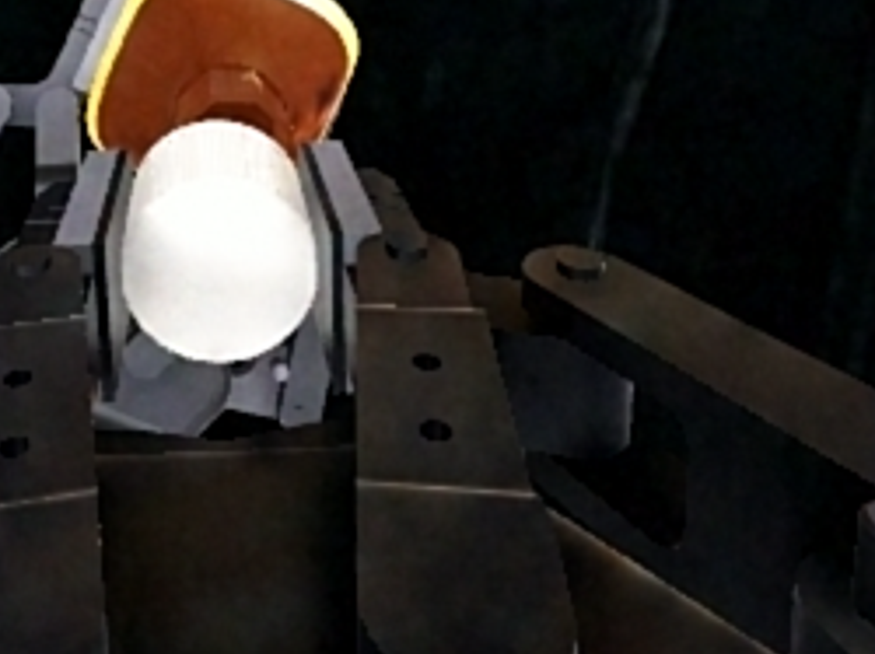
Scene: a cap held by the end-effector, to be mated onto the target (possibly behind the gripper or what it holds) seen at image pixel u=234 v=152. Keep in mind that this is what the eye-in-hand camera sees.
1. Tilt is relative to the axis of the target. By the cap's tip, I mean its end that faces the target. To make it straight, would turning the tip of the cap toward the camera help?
No
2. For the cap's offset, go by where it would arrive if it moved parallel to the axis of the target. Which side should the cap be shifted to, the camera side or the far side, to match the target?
The camera side, 4 mm.
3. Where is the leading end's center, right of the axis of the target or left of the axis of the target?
left
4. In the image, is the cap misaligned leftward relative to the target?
Yes
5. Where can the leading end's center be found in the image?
[216, 202]
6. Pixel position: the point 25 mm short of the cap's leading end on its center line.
[220, 273]
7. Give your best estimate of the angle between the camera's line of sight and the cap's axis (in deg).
24°
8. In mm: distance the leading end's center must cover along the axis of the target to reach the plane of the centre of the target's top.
15 mm
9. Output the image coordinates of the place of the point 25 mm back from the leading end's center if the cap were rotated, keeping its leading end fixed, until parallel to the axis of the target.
[221, 261]
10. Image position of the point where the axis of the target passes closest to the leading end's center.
[238, 178]
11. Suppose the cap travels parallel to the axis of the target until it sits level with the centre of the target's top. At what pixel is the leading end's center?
[214, 174]
